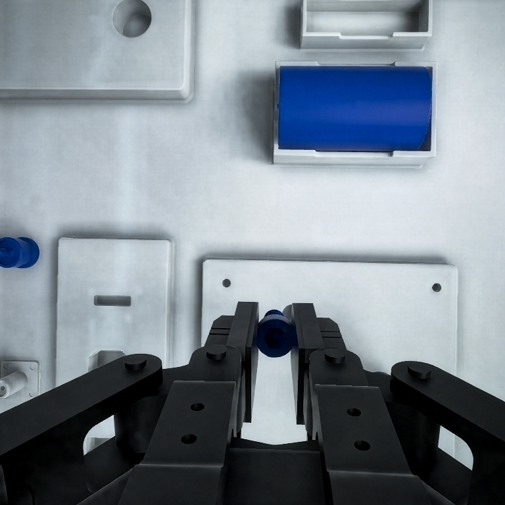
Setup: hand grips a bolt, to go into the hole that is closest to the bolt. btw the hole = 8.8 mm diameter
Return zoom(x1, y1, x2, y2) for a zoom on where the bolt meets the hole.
zoom(210, 270, 310, 370)
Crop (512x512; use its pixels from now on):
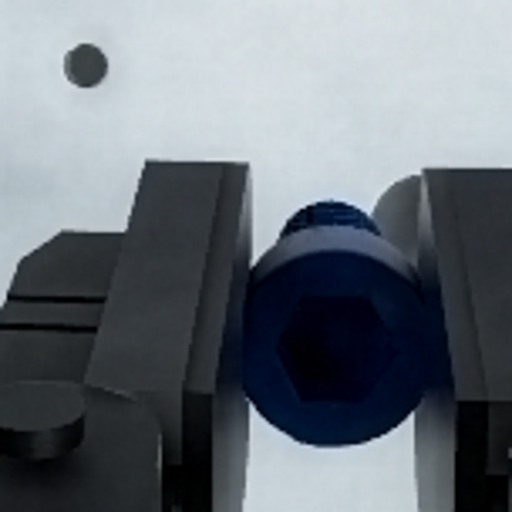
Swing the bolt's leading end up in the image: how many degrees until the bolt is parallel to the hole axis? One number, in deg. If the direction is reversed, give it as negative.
-4.2
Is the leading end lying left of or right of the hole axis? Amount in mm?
7.9 mm left
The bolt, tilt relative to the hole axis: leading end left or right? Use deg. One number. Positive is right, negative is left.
-0.5
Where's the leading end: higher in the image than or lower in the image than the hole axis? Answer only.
higher
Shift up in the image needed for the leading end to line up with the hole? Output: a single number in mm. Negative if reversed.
-1.4
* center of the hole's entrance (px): (422, 228)
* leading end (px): (329, 254)
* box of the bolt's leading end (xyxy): [274, 199, 385, 309]
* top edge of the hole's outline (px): (422, 175)
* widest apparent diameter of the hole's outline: 105 px
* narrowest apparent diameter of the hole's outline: 103 px
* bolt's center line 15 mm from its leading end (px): (332, 300)
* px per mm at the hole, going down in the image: 11.8
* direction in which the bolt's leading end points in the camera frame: [0.04, -0.07, 1.00]
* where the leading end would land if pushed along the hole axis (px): (329, 211)
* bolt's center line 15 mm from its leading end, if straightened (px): (330, 284)
